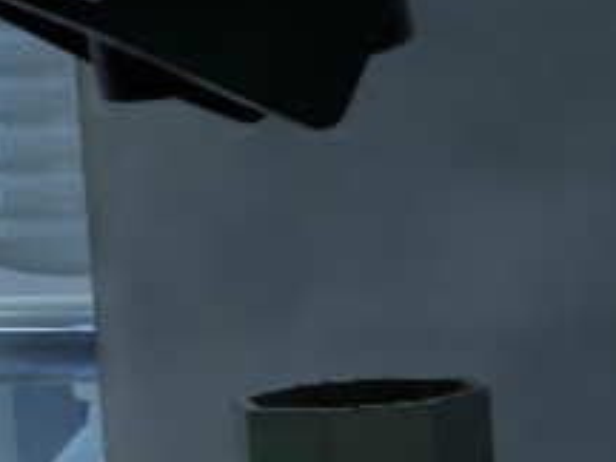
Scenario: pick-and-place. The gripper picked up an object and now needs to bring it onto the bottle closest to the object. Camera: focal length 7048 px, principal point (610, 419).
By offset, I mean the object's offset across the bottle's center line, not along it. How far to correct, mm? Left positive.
-7.7 mm
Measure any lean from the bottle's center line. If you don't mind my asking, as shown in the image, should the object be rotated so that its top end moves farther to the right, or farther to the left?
Its top end should move 7.3° farther to the right.
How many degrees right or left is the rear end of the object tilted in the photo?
7.3° left.
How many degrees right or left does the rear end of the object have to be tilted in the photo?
7.3° right.
